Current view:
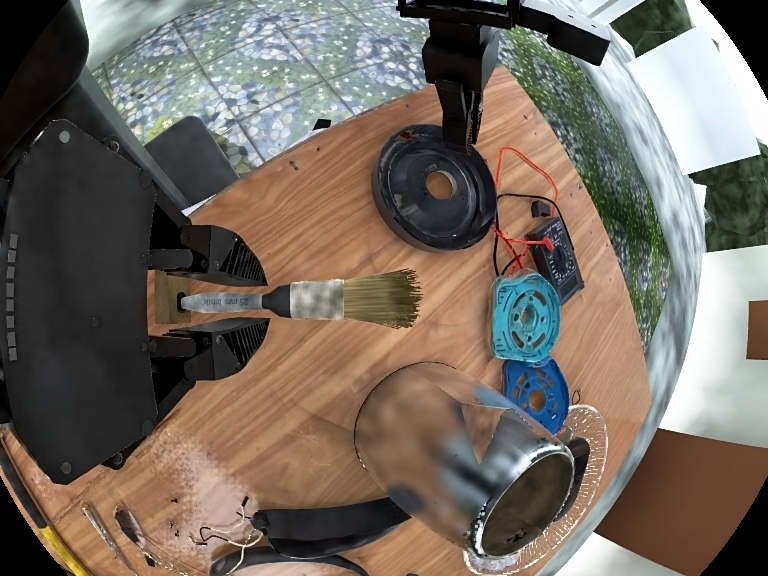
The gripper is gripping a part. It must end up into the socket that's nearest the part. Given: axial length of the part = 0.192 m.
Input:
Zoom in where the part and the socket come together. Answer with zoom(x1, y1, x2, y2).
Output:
zoom(130, 230, 230, 330)
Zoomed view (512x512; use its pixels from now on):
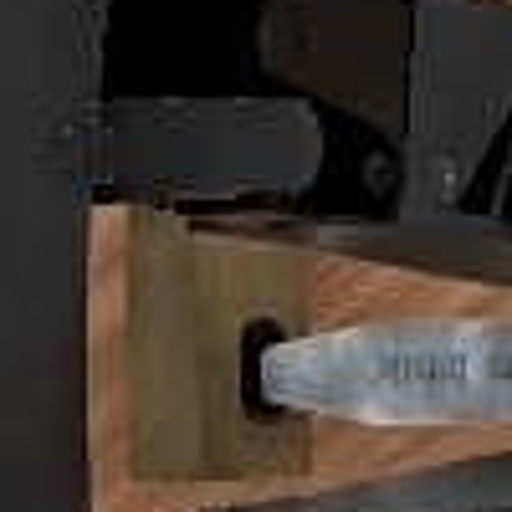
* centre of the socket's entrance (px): (264, 371)
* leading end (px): (276, 374)
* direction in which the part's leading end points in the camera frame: [-0.95, 0.04, 0.31]
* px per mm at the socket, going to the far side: 4.5
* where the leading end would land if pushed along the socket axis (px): (265, 374)

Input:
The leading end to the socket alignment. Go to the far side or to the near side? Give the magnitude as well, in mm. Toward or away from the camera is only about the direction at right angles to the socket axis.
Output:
near side, 0.1 mm

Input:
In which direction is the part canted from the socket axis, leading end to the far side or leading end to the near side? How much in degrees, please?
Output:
far side, 6 degrees

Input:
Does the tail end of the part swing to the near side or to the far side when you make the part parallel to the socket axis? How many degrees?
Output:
far side, 6 degrees

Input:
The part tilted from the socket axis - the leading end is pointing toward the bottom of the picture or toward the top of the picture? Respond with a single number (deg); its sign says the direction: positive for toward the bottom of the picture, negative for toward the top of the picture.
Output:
0
